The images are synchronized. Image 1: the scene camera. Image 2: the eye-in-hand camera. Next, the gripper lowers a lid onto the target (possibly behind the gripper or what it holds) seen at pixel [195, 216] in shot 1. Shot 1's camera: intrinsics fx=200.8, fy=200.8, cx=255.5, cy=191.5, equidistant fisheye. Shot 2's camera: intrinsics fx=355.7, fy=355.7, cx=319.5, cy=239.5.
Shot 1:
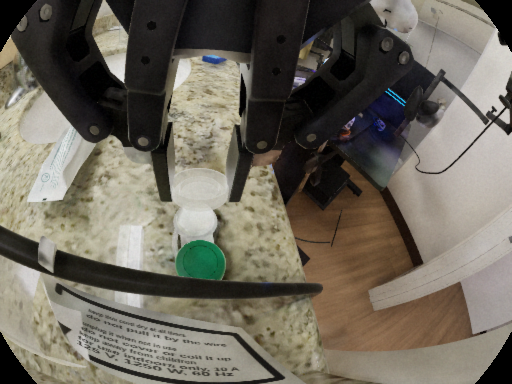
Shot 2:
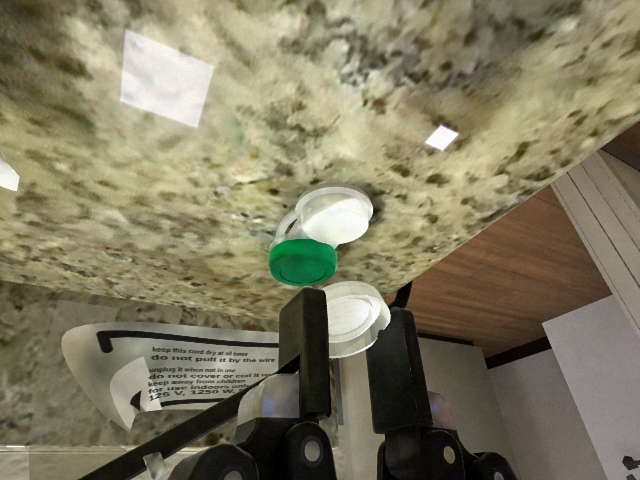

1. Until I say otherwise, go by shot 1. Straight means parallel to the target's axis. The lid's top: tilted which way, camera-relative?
Away from the camera.

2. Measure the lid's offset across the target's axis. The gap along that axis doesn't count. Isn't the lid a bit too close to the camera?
Yes

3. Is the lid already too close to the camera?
Yes

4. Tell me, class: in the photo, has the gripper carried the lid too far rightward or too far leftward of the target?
It has carried it too far rightward.

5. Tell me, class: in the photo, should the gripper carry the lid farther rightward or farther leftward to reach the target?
It should carry it farther leftward.

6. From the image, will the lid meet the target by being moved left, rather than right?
Yes
